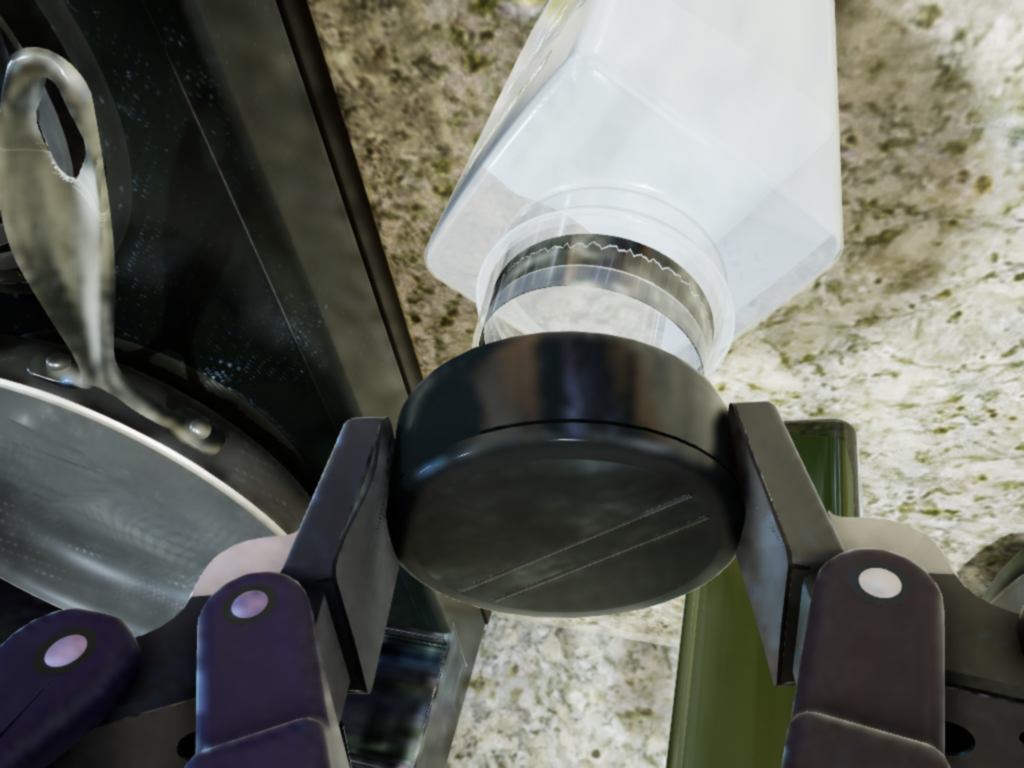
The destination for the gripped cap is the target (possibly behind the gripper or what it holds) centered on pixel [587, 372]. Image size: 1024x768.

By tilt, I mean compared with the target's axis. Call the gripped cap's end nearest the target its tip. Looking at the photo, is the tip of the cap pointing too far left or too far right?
It's pointing too far left.
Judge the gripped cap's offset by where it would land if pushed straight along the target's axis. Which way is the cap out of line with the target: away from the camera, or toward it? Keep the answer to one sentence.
It is out of line toward the camera.
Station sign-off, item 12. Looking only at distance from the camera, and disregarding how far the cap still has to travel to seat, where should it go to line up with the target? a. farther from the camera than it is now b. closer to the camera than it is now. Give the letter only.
a
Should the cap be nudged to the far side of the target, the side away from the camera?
Yes
